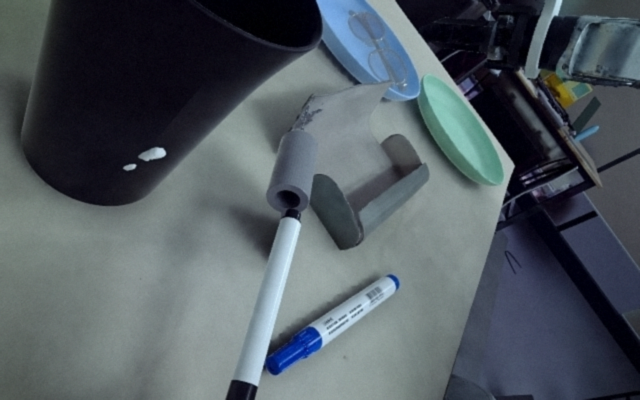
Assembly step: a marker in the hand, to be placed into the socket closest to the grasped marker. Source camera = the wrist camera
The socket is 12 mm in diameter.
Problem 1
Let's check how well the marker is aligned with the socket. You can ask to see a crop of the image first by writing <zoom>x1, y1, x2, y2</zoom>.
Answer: <zoom>240, 160, 350, 270</zoom>
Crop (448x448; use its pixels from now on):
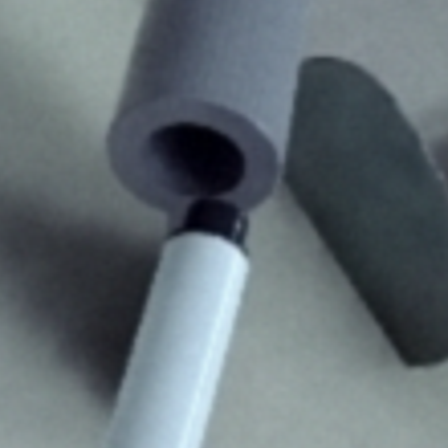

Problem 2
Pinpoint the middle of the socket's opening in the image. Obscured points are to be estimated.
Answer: [193, 161]

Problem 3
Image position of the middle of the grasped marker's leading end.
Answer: [218, 215]

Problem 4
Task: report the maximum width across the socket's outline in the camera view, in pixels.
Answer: 107

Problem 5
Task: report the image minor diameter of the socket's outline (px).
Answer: 72

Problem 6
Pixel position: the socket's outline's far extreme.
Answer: [186, 196]

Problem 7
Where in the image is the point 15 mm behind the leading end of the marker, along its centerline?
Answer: [184, 333]

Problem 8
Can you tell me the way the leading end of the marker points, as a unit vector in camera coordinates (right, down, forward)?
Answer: [0.20, -0.80, 0.56]

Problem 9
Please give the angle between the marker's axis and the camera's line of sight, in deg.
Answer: 59

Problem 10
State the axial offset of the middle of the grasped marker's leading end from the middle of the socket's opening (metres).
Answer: 0.0075

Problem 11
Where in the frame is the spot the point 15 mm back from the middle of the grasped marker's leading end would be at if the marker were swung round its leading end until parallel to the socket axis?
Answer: [197, 322]

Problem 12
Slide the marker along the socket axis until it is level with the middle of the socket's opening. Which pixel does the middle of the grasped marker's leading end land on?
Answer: [228, 166]

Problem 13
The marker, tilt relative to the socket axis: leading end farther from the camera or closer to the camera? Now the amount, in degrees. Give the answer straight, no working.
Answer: 10° closer
